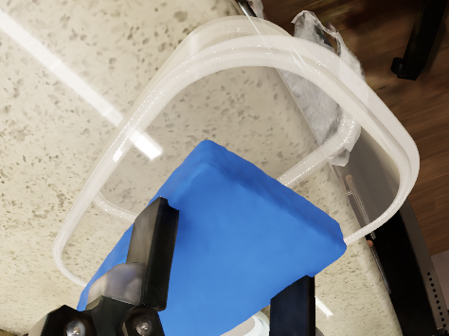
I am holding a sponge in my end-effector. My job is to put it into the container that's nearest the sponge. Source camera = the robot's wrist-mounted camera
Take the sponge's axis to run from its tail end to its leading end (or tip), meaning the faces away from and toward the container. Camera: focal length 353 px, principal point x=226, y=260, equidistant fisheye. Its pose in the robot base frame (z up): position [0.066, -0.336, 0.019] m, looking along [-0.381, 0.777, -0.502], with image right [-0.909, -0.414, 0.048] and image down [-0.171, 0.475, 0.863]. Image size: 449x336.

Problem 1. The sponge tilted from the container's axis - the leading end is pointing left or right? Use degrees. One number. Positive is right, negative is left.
-1.3
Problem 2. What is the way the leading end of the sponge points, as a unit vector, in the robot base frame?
[-0.04, 0.15, -0.99]
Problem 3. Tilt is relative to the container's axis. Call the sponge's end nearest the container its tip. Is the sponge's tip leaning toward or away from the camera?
It's leaning away from the camera.
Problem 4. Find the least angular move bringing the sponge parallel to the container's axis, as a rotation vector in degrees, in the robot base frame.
[-9, -2, 0]
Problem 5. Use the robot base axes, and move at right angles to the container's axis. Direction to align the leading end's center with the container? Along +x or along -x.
-x
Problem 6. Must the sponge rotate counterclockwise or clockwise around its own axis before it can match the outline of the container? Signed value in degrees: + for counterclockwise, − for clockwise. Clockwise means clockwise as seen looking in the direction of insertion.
0.4
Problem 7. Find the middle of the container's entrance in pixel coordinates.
x=212, y=238
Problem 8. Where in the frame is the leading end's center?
x=195, y=261
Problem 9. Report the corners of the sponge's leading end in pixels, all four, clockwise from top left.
x=207, y=130, x=340, y=222, x=191, y=330, x=78, y=292
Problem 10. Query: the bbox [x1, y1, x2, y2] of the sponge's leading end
[78, 130, 340, 330]
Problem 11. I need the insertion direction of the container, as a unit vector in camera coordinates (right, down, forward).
[-0.05, -0.86, 0.50]
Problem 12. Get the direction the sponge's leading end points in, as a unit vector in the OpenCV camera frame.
[-0.08, -0.77, 0.63]
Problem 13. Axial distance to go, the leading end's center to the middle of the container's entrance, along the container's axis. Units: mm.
12.8 mm
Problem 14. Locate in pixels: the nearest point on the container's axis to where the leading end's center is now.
x=213, y=260
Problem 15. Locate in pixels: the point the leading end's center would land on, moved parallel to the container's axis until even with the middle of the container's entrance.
x=195, y=238
